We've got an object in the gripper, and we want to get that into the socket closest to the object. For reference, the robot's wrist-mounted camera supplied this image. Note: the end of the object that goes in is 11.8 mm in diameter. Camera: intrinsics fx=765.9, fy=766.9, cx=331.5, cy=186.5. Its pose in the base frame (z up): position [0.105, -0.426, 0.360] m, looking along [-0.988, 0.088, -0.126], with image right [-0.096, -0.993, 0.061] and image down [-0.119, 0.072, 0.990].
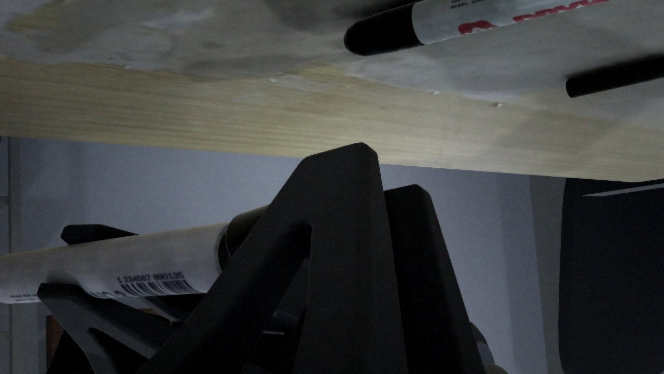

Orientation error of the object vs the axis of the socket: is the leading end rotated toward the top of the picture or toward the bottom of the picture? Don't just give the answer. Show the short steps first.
Leading end at [248, 243]
10 mm back along its center line: [284, 233]
If it were straight, that would be at [285, 239]
The difference has a component of 6.1 px toward the top of the picture
At about 5.53 px/mm, that's 6.1 / 5.53 = 1.1 mm
Its back end leans asin(1.1 / 10) = 6° that way, so its leading end points toward the bottom of the picture
=> down

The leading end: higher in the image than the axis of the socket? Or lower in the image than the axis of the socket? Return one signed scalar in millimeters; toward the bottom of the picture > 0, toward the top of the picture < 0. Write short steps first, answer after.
Leading end at [248, 243], socket at [242, 255]
Gap along the axis ≈ 6.5 mm
Pushed straight in, it lands at [226, 246]
Its miss has a component of 10.7 px toward the top of the picture
Scale that way ≈ 5.09 px/mm
Offset = 10.7 / 5.09 = 2.1 mm
=> -2.1

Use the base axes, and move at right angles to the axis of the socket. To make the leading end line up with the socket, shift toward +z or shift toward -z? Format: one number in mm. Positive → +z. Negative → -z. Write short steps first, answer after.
Move toward the bottom of the picture ≈ 2.1 mm, along [-0.06, -0.04, 1.00]
Move away from the viewer ≈ 3.9 mm, along [-0.80, -0.60, -0.07]
z: 2.1 × 1.0 + 3.9 × -0.07 = 1.8 mm
=> 1.8

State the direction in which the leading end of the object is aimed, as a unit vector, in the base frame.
[-0.59, 0.80, 0.11]

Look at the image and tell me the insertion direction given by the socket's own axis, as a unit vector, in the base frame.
[-0.60, 0.80, 0.00]

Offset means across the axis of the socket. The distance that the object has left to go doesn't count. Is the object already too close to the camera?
Yes

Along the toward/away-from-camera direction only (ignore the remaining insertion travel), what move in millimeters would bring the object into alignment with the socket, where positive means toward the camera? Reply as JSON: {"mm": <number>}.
{"mm": -3.9}

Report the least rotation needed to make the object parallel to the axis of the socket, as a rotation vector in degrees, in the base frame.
[-5, -4, 0]

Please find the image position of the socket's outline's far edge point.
[264, 252]

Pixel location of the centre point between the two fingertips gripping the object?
[367, 172]

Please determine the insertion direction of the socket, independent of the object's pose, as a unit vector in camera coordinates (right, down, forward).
[-0.74, 0.13, 0.66]

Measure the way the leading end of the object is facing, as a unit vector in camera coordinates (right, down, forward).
[-0.73, 0.23, 0.64]
